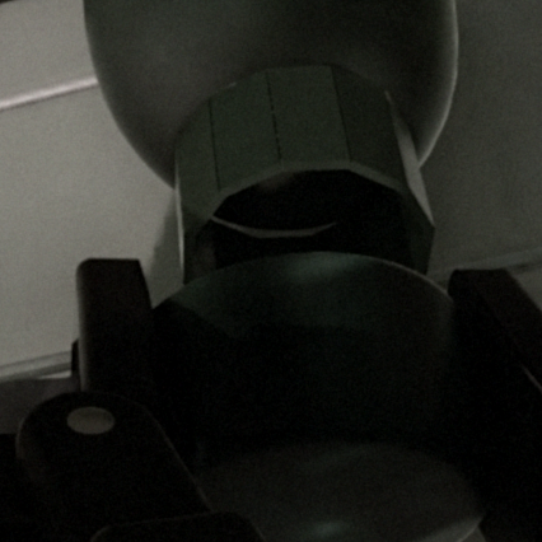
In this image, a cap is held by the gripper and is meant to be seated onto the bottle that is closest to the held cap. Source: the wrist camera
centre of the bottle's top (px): [306, 256]
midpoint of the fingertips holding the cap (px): [283, 334]
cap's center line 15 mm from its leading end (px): [309, 454]
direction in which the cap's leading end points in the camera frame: [-0.02, -0.78, 0.62]
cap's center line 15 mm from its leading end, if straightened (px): [311, 444]
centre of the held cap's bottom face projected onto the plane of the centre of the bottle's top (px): [273, 206]

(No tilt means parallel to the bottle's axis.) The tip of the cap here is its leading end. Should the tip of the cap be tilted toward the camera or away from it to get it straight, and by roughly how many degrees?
Away from the camera, 6.6°

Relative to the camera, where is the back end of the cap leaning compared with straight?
Away from the camera

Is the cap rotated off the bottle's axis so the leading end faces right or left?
right

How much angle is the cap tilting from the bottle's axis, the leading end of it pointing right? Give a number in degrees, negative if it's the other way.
1.5

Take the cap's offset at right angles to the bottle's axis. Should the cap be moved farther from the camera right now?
Yes

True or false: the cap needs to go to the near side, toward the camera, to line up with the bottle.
False

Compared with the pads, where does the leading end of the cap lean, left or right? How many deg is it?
0.1° left
